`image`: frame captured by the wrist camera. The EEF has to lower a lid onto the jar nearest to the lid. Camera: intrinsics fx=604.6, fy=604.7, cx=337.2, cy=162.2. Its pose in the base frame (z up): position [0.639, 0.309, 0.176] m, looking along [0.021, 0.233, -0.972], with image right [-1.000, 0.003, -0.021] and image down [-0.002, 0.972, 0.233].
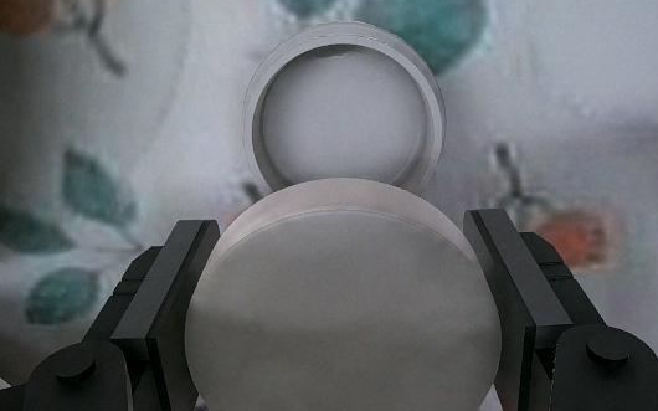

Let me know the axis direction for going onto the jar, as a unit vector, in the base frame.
[0.00, 0.00, -1.00]

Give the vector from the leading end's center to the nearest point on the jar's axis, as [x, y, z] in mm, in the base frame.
[0.4, -26.0, 0.0]

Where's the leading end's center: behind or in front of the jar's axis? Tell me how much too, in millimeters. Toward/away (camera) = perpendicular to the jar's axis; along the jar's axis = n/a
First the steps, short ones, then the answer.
Leading end at [342, 309], jar at [342, 136]
Gap along the axis ≈ 28.1 mm
Pushed straight on, it lands at [344, 250]
Its miss has a component of 113.9 px away from the viewer
Scale that way ≈ 4.38 px/mm
Offset = 113.9 / 4.38 = 26.0 mm
So: 26.0 mm behind

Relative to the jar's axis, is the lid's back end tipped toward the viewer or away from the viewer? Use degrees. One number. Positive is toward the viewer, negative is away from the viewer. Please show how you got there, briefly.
If it were straight, the lid would be seen about 27° from end-on
It's seen about 34° from end-on
Its back end leans 34 - 27 = 7° away from the viewer, so its leading end points toward the viewer
So: -7

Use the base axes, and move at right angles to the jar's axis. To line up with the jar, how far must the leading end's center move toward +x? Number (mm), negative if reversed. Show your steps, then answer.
Move to the right ≈ -1.4 mm, along [-1.00, 0.04, 0.00]
Move away from the viewer ≈ -26.0 mm, along [0.04, 1.00, 0.00]
x: -1.4 × -1.0 + -26.0 × 0.04 = 0.4 mm
So: 0.4
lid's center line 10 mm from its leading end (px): [342, 344]
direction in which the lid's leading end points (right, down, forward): [0.02, -0.34, 0.94]
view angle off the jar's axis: 11°
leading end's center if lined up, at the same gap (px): [340, 168]
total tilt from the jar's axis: 7°
